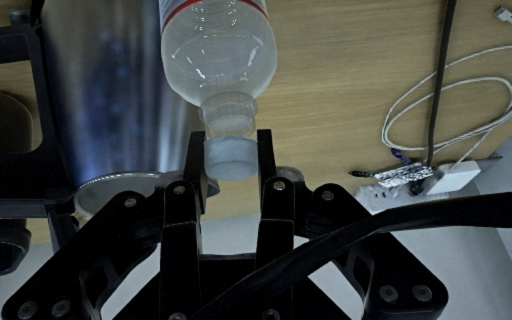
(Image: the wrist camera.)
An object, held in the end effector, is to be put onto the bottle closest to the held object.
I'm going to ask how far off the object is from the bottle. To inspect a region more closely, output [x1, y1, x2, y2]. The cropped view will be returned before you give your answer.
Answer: [180, 100, 280, 200]
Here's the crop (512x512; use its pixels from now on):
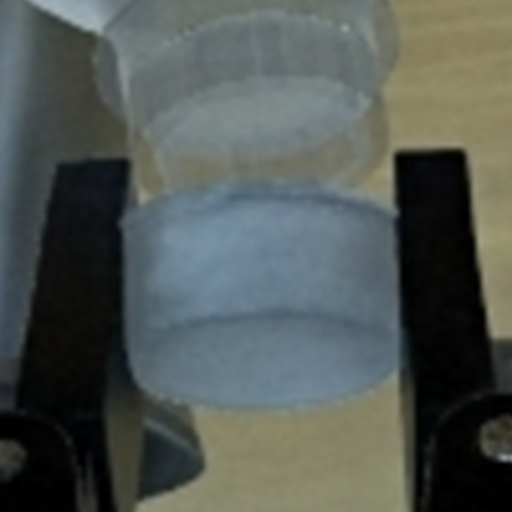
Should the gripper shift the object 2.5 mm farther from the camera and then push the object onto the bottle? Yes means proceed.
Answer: No. Tilt the object's tail end 6 degrees right and 6 degrees closer to the camera, pivoting on its leading end. Then make that move, and push it straight on.
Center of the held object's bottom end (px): x=261, y=244
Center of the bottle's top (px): x=263, y=155
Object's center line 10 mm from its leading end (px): x=264, y=344
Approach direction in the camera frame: [-0.16, -0.87, 0.47]
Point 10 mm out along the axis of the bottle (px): x=277, y=242
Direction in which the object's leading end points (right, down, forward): [-0.05, -0.92, 0.38]
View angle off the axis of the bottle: 57 degrees
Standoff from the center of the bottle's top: 11.4 mm
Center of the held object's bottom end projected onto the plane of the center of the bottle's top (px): x=246, y=143
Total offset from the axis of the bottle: 2.9 mm
